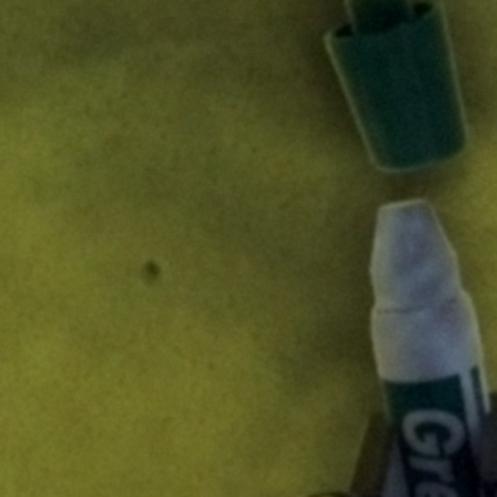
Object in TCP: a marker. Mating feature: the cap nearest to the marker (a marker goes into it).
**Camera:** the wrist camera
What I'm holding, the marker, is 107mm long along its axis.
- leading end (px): (403, 203)
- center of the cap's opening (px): (421, 151)
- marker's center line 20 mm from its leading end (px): (423, 320)
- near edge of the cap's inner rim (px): (426, 166)
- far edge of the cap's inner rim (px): (416, 138)
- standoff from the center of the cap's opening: 0.0072 m
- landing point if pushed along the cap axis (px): (390, 163)
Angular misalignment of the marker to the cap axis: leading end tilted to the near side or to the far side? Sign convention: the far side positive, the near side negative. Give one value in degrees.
16
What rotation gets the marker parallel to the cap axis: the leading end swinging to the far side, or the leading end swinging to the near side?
near side
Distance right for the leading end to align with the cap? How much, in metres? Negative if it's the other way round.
0.0053
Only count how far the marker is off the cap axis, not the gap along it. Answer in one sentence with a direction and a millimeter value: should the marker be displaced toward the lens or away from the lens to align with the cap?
It should be displaced 1.6 mm away from the lens.
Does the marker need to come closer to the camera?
No.
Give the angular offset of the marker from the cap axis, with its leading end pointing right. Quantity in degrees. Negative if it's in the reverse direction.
7
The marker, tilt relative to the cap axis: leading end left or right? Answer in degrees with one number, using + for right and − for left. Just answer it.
7
